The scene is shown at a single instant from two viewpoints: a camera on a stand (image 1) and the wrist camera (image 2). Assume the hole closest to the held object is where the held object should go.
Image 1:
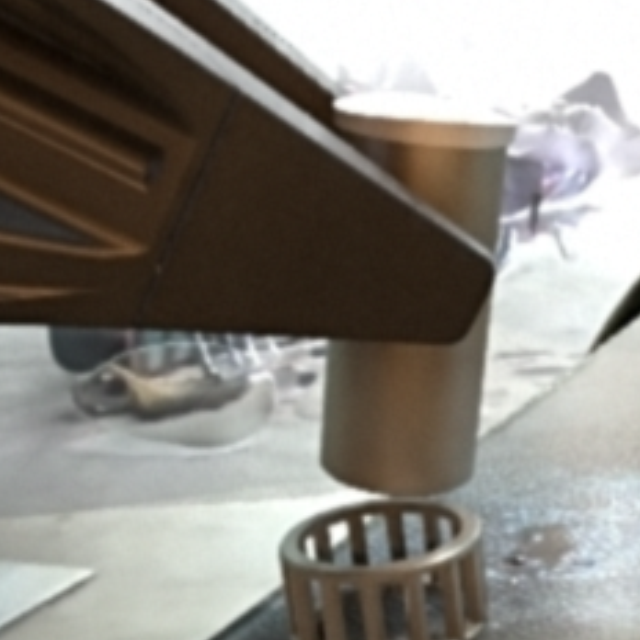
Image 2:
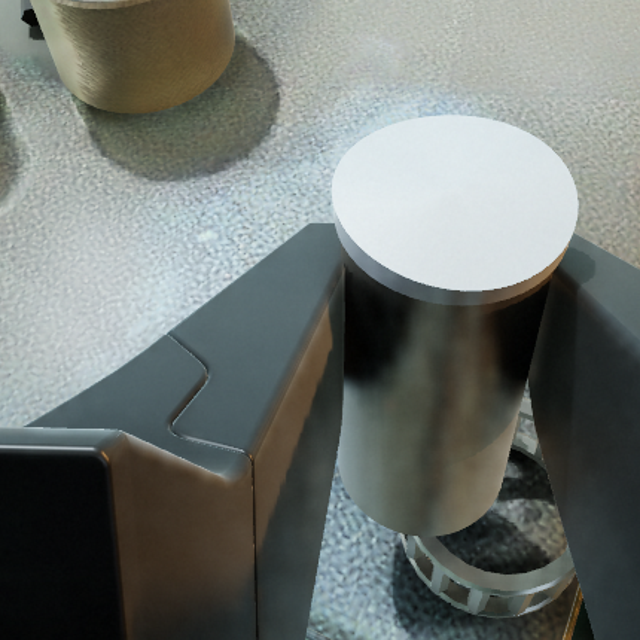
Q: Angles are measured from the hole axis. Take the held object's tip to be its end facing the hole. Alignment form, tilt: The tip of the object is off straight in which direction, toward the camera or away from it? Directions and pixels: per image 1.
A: The tip is off straight by 3° away from the camera.
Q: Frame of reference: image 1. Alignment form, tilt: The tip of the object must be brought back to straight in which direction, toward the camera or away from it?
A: The tip must be brought back 3° toward the camera.
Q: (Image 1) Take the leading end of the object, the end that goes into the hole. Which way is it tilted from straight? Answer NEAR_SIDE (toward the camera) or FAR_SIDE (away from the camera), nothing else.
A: FAR_SIDE
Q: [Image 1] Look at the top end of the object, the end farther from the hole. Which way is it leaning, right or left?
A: Right
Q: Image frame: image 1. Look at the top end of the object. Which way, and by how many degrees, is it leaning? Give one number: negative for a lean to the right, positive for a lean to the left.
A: -10°
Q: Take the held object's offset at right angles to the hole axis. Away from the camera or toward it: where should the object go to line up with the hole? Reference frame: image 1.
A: Toward it
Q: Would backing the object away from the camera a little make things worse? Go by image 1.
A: Yes
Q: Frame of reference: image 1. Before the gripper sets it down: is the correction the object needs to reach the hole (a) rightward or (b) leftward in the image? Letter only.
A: b
